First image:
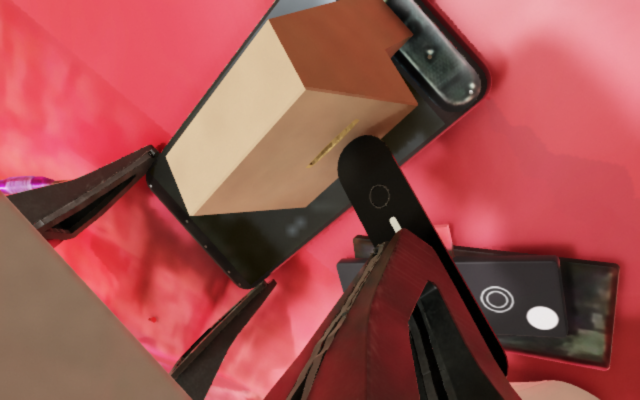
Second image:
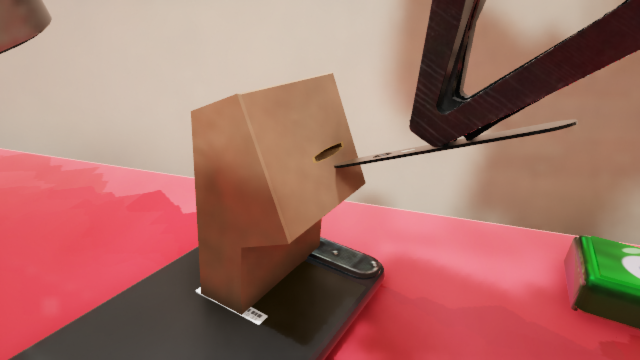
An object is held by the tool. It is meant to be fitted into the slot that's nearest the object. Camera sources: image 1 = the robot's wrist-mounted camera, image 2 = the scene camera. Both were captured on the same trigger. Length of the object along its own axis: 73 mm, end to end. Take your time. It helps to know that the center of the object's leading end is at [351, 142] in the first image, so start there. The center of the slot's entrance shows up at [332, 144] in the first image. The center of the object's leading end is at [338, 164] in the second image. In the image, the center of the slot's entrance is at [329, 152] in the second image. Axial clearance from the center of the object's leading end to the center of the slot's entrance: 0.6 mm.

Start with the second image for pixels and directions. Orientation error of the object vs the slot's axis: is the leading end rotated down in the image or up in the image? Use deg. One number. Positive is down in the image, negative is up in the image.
-1

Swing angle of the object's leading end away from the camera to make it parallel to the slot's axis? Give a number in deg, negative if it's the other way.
0

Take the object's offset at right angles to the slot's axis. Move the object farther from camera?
No

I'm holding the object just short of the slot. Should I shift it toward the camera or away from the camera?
I should shift it toward the camera.

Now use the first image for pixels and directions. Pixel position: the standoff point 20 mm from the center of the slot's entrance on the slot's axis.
[365, 206]

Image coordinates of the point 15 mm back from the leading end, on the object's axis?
[376, 187]

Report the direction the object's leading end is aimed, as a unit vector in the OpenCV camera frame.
[-0.43, -0.85, 0.32]

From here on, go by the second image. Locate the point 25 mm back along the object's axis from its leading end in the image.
[403, 153]

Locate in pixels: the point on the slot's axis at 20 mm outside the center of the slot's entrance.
[380, 140]

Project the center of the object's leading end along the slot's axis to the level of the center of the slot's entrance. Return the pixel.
[336, 165]

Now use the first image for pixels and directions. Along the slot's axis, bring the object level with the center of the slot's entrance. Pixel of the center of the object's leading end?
[350, 140]
